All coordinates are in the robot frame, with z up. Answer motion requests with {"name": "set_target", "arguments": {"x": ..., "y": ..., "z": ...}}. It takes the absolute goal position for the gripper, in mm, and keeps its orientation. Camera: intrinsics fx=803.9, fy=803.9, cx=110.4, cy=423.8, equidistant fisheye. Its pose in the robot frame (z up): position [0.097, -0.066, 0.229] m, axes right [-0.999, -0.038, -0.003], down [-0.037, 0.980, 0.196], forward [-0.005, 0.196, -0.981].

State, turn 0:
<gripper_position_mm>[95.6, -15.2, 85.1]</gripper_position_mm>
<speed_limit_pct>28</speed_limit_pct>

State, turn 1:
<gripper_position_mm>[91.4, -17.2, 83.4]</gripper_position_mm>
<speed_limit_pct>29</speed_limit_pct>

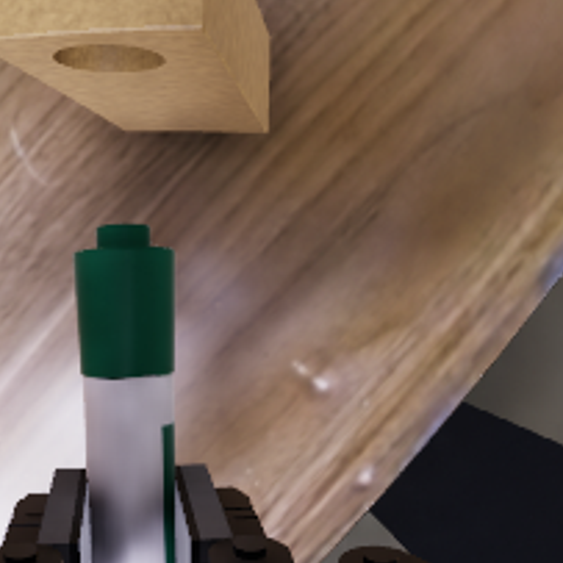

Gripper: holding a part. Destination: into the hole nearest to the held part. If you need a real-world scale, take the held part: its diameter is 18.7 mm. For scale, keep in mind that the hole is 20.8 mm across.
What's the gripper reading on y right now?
-17.2 mm
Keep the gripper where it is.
{"name": "set_target", "arguments": {"x": 91.4, "y": -17.2, "z": 83.4}}
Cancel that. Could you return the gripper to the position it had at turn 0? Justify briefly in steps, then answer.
Now at [91.4, -17.2, 83.4]
Move by [4.2, 2.0, 1.7]
x: 91.4 + 4.2 = 95.6
y: -17.2 + 2.0 = -15.2
z: 83.4 + 1.7 = 85.1
=> {"name": "set_target", "arguments": {"x": 95.6, "y": -15.2, "z": 85.1}}
